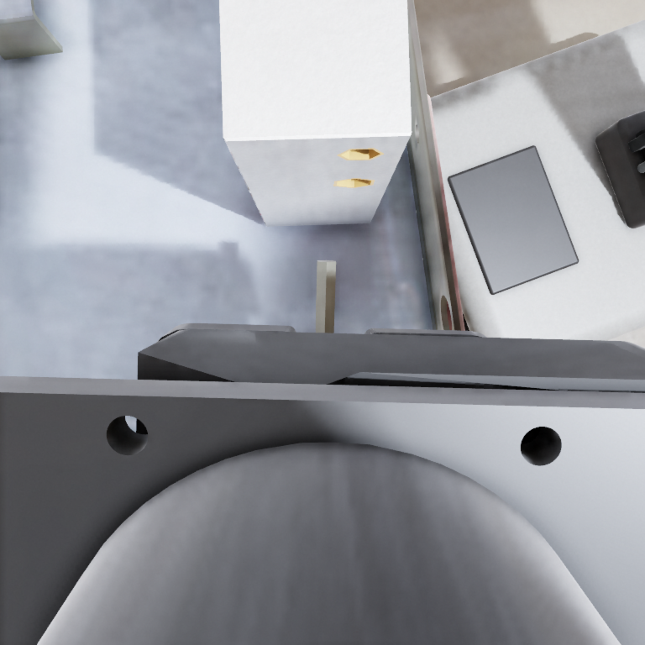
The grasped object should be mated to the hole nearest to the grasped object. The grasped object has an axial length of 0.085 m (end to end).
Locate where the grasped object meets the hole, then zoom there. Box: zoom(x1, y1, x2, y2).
zoom(200, 110, 450, 360)
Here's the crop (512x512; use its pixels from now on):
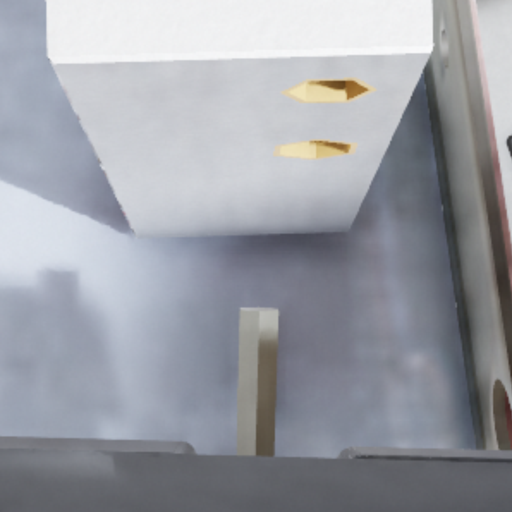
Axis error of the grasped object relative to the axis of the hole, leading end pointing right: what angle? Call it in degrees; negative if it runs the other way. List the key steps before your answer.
Leading end at (259, 309)
10 mm back along its center line: (255, 390)
If it were straight, that would be at (261, 391)
The difference has a component of 6.5 px left
At about 8.19 px/mm, that's 6.5 / 8.19 = 0.8 mm
Its back end leans asin(0.8 / 10) = 5° that way, so its leading end points right
Answer: 5
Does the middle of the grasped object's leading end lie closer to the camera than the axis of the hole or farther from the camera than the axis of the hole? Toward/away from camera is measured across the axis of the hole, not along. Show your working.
Leading end at (259, 309), hole at (315, 149)
Gap along the axis ≈ 18.8 mm
Pushed straight in, it lands at (254, 154)
Its miss has a component of 2.7 px farther from the camera
Scale that way ≈ 1.98 px/mm
Offset = 2.7 / 1.98 = 1.4 mm
Answer: Farther
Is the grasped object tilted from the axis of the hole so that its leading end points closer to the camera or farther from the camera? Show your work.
If it were straight, the grasped object would be seen about 83° from end-on
It's seen about 95° from end-on
Its back end leans 95 - 83 = 12° farther from the camera, so its leading end points closer to the camera
Answer: Closer
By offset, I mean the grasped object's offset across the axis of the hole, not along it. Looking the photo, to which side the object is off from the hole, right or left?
Left
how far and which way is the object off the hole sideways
7.4 mm left
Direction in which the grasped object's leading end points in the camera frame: [0.04, -0.98, -0.19]
